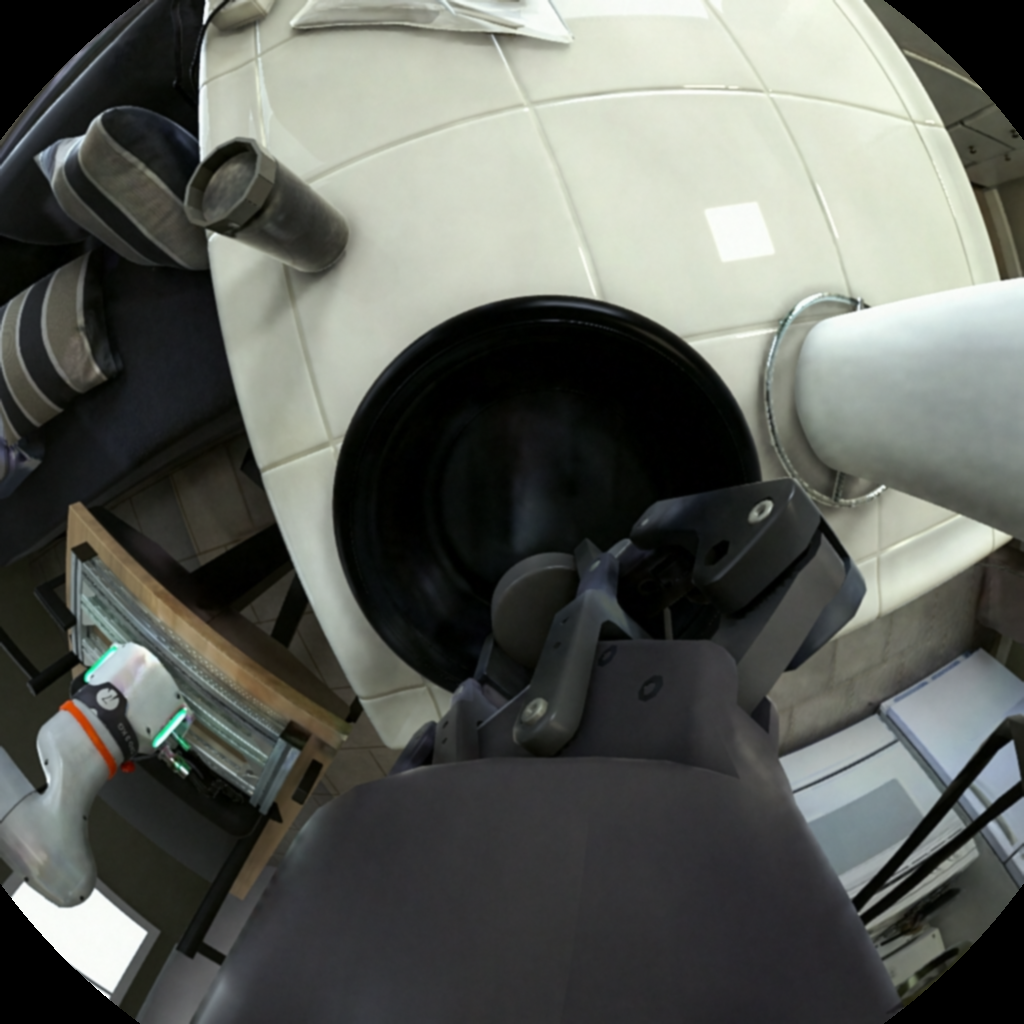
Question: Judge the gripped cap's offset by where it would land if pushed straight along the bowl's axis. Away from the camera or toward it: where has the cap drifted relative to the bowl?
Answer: Away from it
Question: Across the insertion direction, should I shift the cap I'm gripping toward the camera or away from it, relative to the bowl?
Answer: I should shift it toward the camera.
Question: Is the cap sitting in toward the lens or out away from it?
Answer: out
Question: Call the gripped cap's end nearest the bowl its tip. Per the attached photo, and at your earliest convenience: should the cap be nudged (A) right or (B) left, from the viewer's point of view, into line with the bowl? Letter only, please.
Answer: A
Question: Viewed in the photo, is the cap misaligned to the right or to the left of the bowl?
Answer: Left
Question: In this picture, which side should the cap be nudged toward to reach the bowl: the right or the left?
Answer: It should be nudged toward the right.
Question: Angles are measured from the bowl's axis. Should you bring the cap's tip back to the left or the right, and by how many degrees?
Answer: The right, 6°
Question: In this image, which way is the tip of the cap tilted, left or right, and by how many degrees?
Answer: Left, 6 degrees
